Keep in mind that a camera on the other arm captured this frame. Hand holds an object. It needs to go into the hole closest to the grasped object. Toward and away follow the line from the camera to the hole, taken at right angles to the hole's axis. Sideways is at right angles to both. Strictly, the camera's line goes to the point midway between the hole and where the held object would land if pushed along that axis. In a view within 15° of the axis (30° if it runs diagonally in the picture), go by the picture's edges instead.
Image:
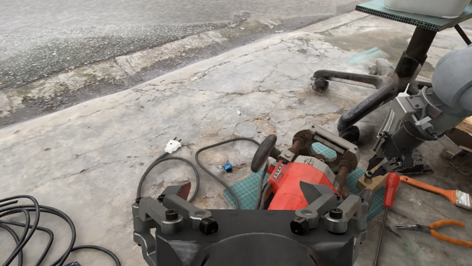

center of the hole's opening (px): (368, 180)
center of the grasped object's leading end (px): (368, 175)
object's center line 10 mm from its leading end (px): (369, 173)
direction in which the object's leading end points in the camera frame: [0.10, 0.62, 0.78]
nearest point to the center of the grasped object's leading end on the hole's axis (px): (369, 175)
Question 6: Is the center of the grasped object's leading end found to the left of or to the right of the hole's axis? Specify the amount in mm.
Hard to tell from this view: probably between 6.0 mm left and 4.0 mm right. A closer look or another angle would help.
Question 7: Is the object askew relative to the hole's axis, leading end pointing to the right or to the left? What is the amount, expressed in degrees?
Can't tell exactly from this view: somewhere between 28.0° left and 13.0° right. I'd look again from closer, or from another side.
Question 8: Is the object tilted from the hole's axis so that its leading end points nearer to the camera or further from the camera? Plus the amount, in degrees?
Unclear from this view: somewhere between 28.0° nearer and 23.0° further. A closer look or another angle would help.
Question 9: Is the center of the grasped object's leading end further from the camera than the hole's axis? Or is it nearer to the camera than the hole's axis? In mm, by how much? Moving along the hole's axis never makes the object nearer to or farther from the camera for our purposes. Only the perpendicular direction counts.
Can't tell exactly from this view: probably between 8.0 mm nearer and 4.0 mm further. I'd look again from closer, or from another side.
